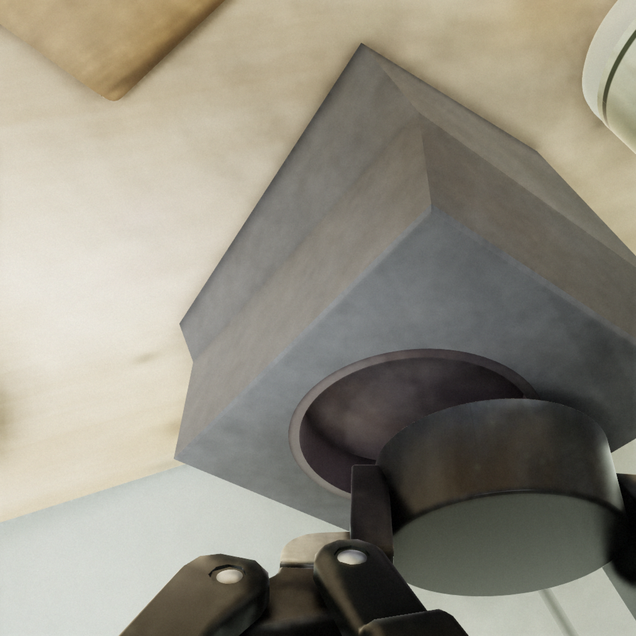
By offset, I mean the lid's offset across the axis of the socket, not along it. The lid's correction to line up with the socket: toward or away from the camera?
Toward
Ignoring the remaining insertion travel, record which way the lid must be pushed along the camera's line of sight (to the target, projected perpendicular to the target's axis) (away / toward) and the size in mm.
Toward, 4 mm
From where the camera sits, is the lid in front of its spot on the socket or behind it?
behind
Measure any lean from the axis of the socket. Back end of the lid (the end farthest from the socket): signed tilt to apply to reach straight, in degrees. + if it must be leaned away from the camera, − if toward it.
-5°
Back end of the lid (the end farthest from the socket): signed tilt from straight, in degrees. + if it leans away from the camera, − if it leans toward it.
5°
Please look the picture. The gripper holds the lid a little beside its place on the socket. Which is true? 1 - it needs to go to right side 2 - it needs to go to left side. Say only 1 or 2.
2
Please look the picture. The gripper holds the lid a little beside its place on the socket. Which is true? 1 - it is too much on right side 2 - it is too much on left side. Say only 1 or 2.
1
